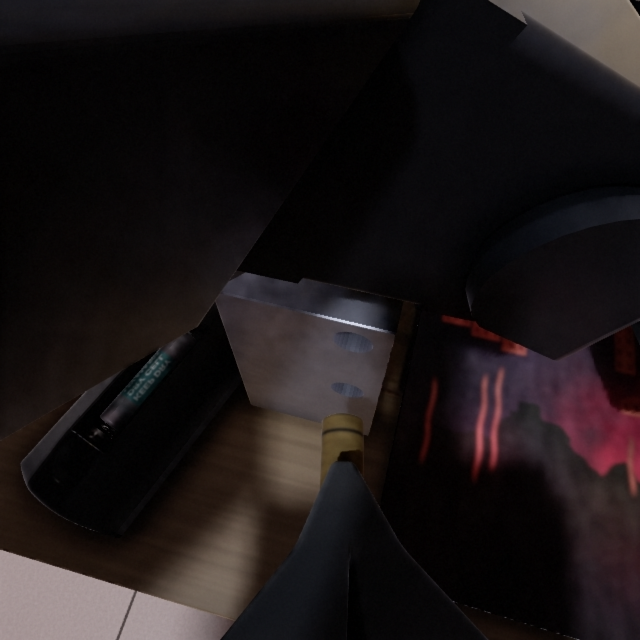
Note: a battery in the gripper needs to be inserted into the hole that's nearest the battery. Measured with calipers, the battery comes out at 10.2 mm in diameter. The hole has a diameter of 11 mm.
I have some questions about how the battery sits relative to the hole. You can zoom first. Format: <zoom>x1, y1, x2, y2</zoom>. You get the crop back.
<zoom>290, 280, 470, 460</zoom>
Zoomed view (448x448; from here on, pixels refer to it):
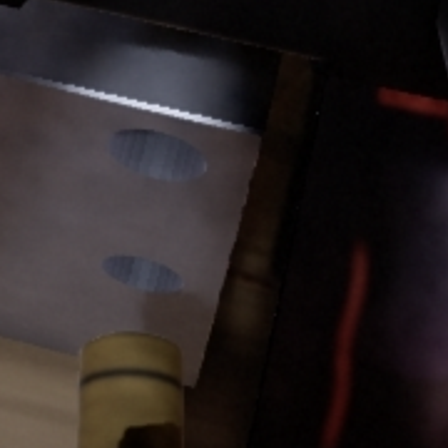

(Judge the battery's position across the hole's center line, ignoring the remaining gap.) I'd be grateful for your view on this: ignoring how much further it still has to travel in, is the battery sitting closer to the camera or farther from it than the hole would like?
farther
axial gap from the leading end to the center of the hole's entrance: 20 mm
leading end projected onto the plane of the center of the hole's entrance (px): (176, 165)

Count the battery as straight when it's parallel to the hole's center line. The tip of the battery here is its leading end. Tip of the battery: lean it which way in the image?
Right
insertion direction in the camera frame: [0.26, -0.84, 0.47]
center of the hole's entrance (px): (156, 155)
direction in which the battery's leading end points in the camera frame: [0.03, -0.84, 0.54]

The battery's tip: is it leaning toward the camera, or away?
away

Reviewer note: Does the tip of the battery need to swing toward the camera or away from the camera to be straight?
The tip needs to swing 5° toward the camera.
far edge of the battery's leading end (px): (126, 358)
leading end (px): (131, 339)
